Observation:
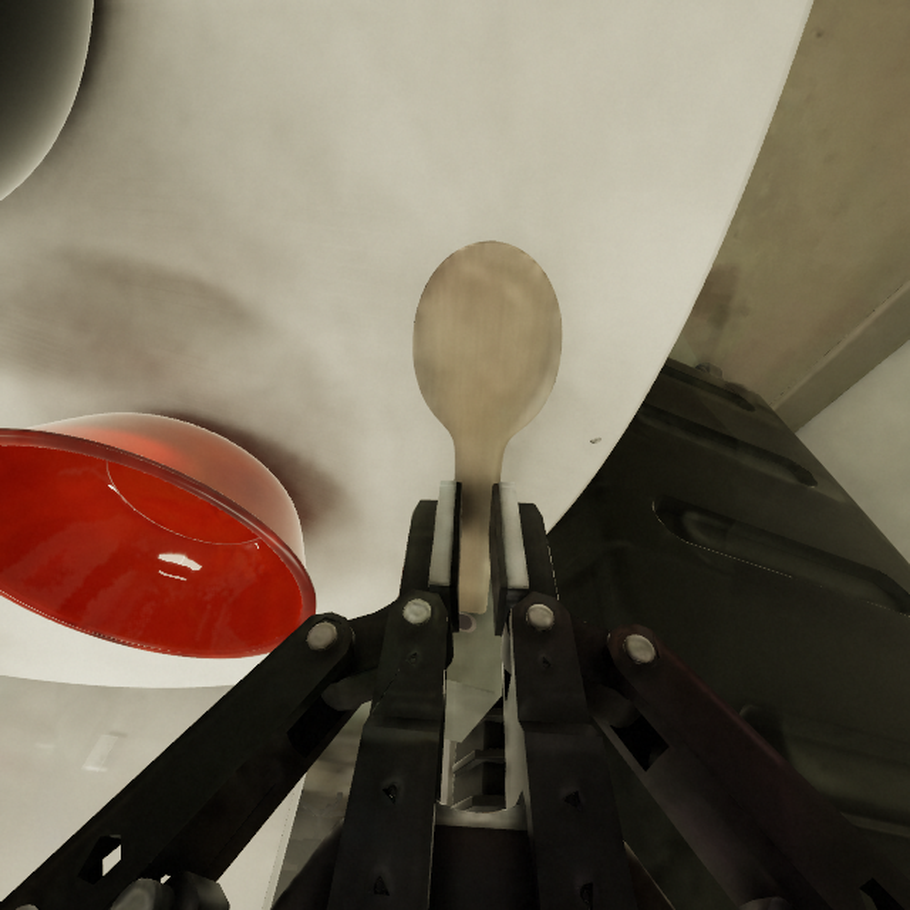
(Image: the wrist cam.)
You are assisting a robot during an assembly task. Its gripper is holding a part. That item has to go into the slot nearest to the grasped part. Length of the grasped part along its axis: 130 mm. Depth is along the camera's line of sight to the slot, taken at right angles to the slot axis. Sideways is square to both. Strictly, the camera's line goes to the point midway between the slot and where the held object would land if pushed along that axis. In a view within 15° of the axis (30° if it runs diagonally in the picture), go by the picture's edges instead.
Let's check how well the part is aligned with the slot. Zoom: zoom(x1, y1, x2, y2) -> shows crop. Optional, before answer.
zoom(390, 500, 550, 660)
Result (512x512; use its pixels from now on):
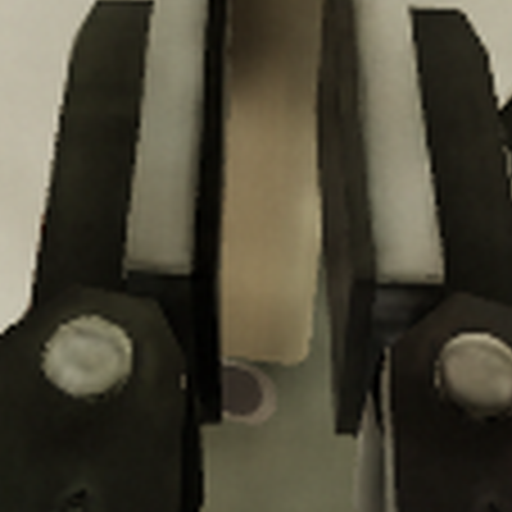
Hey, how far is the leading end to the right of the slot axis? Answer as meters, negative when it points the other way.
0.0032
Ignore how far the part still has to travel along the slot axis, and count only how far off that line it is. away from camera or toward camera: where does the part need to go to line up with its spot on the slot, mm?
toward camera, 6.1 mm
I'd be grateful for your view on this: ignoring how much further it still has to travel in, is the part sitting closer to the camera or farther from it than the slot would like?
farther
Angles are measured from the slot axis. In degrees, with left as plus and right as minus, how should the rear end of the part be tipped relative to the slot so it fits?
-13°
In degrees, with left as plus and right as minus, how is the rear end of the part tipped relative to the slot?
+13°
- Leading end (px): [251, 346]
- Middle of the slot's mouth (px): [202, 381]
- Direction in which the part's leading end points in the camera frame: [-0.01, 0.77, 0.63]
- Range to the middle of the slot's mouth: 17.0 cm
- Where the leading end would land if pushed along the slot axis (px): [246, 354]
